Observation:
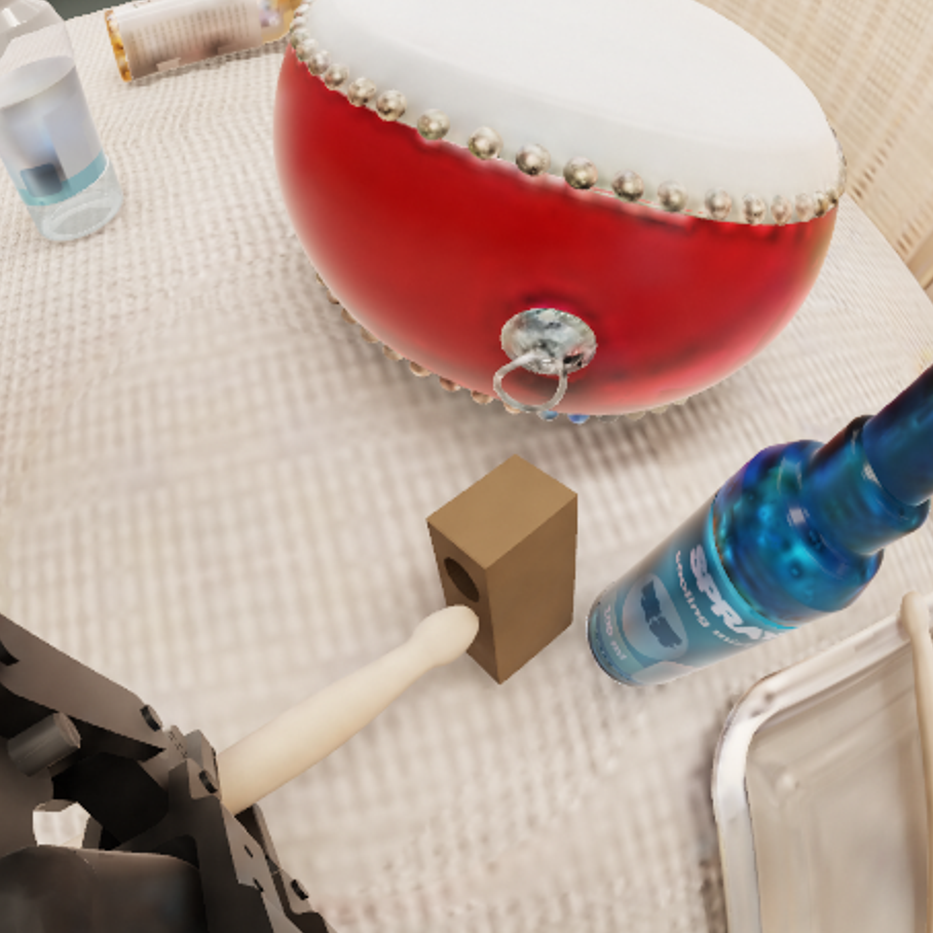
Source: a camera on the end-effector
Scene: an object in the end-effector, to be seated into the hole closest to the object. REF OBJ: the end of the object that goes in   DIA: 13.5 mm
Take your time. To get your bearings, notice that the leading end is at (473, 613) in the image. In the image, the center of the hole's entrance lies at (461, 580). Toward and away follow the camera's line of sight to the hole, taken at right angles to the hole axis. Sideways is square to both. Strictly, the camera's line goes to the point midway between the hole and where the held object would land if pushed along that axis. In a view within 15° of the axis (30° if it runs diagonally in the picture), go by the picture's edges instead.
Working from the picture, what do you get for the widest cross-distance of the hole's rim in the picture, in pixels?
54

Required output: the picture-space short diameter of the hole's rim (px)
17

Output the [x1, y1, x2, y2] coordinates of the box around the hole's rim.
[444, 557, 479, 602]

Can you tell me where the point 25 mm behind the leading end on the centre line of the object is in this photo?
(398, 670)

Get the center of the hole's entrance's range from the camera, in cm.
15.9 cm

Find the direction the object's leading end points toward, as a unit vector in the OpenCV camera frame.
[0.82, -0.53, 0.22]

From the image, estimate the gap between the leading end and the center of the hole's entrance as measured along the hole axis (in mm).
2.5

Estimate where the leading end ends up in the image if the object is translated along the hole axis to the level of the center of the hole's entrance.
(480, 608)

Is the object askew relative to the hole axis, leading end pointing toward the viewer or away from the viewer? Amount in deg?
1° away

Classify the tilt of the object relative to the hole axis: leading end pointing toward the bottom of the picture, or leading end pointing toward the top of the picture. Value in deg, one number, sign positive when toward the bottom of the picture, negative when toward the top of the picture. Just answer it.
0
